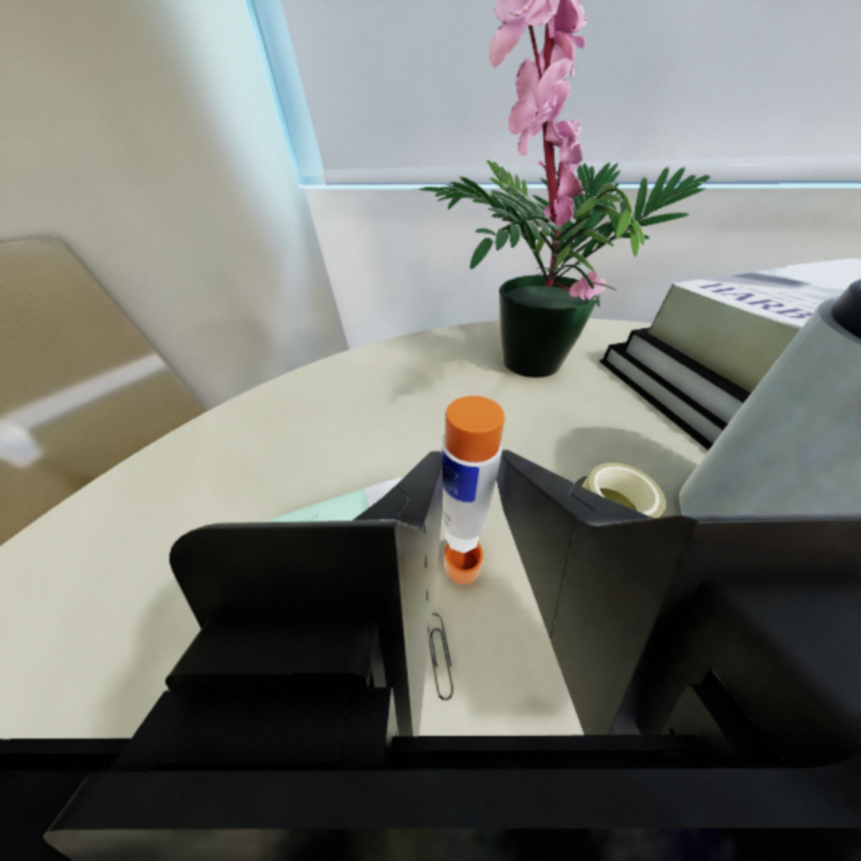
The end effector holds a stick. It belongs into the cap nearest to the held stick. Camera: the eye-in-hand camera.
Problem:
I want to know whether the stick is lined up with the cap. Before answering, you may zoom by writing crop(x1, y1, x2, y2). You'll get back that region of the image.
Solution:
crop(360, 430, 530, 600)
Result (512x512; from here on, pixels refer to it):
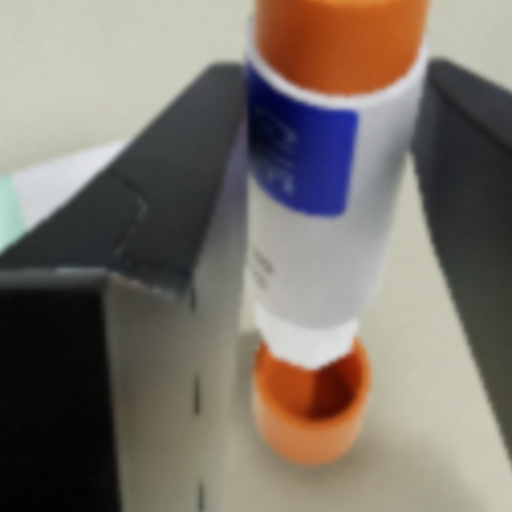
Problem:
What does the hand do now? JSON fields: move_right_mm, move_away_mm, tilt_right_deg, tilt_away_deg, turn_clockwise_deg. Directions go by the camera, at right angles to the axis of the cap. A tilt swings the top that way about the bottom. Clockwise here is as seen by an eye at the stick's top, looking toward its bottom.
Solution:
{"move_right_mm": 1.6, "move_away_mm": 2.4, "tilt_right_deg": -1, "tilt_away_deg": -2, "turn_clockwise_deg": 0}
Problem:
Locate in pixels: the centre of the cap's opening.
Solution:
(311, 369)
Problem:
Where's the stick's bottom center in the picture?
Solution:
(307, 318)
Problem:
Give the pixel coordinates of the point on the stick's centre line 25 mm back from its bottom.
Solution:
(315, 233)
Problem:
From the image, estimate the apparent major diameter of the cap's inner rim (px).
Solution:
104
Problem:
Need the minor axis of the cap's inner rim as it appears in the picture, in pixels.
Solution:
96
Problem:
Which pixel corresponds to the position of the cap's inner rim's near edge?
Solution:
(307, 421)
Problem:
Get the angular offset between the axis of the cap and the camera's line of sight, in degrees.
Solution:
23
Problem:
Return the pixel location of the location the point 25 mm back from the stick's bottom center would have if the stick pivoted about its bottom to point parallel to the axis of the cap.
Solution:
(313, 237)
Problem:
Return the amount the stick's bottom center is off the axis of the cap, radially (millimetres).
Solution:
2.9
